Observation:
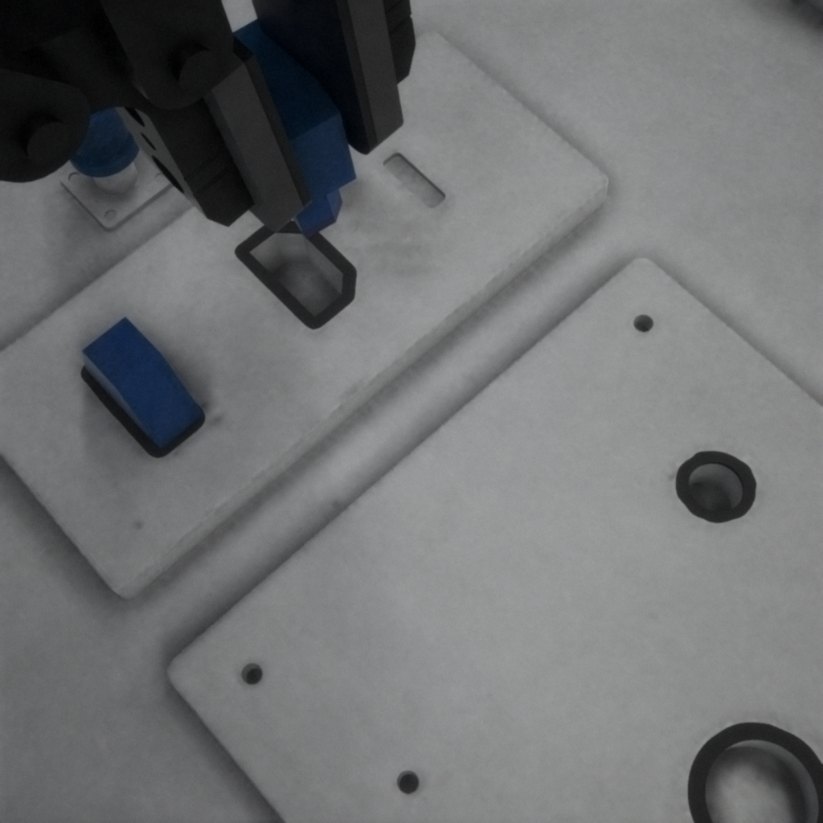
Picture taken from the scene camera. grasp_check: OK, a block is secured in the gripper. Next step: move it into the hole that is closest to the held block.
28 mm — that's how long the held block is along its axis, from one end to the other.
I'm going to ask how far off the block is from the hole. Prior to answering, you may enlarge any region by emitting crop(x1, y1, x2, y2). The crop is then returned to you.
crop(170, 90, 440, 360)
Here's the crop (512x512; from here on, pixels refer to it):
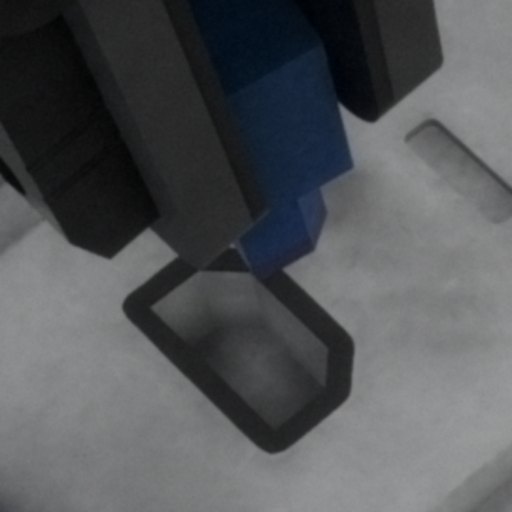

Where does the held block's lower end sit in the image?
x=251, y=184

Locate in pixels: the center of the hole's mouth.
x=249, y=336

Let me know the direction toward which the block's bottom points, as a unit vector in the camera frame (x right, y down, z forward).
[0.11, 0.35, 0.93]

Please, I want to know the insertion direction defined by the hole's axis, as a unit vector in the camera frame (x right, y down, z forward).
[0.05, 0.39, 0.92]

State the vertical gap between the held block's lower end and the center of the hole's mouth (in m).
0.028 m

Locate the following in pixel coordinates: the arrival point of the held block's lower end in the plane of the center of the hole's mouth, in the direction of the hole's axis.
x=290, y=345

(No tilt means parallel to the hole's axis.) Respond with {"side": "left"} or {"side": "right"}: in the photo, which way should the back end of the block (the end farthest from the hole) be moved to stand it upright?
{"side": "right"}

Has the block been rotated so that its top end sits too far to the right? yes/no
no

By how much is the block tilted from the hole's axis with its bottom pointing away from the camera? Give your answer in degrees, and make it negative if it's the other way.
+1

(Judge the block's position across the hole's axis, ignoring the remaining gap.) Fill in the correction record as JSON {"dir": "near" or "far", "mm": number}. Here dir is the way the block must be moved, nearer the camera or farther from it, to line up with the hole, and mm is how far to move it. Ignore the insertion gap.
{"dir": "far", "mm": 2}

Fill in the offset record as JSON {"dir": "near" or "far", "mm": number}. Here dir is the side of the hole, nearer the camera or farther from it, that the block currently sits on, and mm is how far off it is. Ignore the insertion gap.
{"dir": "near", "mm": 2}

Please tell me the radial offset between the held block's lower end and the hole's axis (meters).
0.004 m

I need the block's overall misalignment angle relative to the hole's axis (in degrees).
4°
